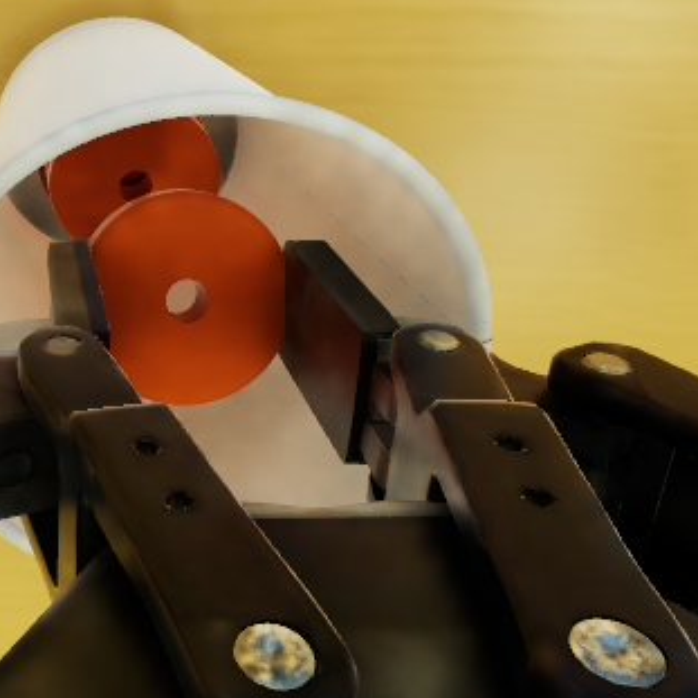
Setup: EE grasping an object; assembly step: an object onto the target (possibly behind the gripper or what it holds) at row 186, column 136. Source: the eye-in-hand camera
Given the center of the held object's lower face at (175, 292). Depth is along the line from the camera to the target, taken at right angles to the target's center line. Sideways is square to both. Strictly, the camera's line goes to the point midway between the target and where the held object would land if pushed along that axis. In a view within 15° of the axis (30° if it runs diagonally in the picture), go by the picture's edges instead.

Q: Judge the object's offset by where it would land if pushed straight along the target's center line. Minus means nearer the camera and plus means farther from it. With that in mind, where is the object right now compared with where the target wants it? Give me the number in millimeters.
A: +3.7 mm

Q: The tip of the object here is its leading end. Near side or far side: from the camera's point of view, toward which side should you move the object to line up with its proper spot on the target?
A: Near side

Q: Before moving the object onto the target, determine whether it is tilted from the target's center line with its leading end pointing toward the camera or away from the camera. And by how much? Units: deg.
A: away, 19 degrees

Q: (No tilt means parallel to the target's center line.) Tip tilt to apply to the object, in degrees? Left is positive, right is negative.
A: -9°

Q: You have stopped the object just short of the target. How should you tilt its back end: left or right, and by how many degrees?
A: Left, 9°

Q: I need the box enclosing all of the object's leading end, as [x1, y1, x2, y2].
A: [73, 189, 277, 394]

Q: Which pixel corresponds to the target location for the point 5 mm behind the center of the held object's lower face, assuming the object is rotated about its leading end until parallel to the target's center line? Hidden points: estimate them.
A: (181, 306)

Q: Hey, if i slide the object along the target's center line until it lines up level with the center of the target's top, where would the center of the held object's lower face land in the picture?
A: (141, 201)
